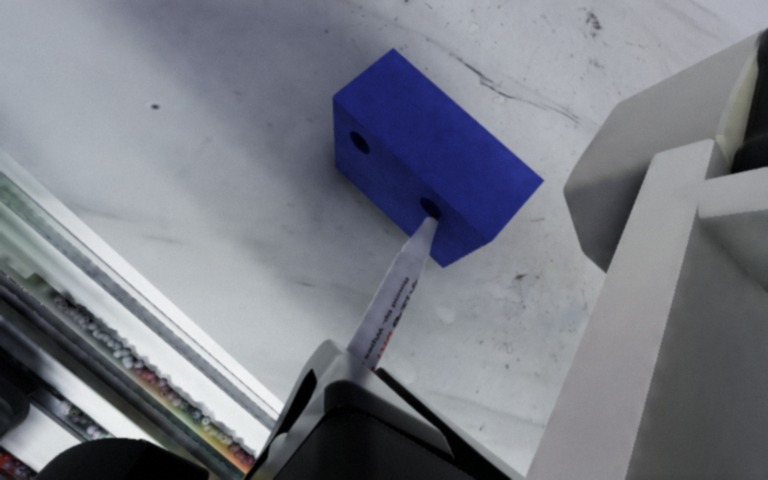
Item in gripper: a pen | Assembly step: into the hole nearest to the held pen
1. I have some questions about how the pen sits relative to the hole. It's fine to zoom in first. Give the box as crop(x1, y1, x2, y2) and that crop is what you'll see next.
crop(370, 160, 510, 300)
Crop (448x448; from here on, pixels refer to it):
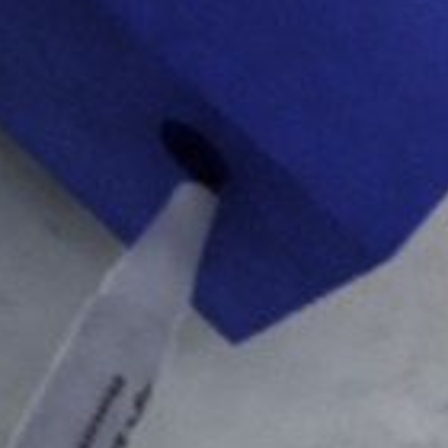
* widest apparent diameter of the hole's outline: 89 px
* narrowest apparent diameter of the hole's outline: 38 px
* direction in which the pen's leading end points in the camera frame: [0.46, -0.79, 0.41]
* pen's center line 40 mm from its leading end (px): (89, 405)
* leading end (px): (212, 167)

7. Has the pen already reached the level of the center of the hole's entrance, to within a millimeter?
yes

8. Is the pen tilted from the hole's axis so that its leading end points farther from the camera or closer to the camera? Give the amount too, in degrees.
farther, 9°

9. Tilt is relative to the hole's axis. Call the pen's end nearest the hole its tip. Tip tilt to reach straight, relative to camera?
9° toward the camera.
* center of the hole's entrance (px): (193, 153)
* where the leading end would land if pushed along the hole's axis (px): (212, 167)
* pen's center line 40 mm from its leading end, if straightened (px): (20, 367)
